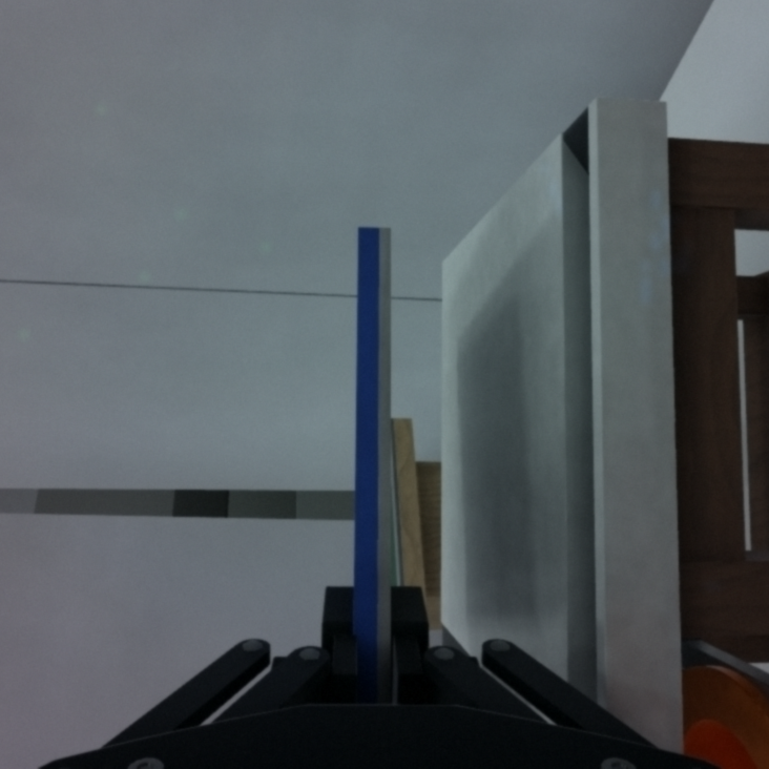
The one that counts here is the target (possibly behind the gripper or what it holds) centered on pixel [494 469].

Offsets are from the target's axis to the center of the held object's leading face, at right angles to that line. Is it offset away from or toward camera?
Toward
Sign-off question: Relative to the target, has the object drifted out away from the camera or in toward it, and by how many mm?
In toward the camera, 6 mm
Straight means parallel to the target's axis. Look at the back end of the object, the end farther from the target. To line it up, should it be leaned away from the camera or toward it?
Toward it
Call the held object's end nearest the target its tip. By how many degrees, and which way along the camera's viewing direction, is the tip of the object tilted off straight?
6° toward the camera
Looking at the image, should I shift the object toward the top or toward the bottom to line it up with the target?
Shift it toward the top of the image.
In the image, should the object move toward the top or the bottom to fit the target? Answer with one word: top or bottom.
top
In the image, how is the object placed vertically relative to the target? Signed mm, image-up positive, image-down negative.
-6 mm
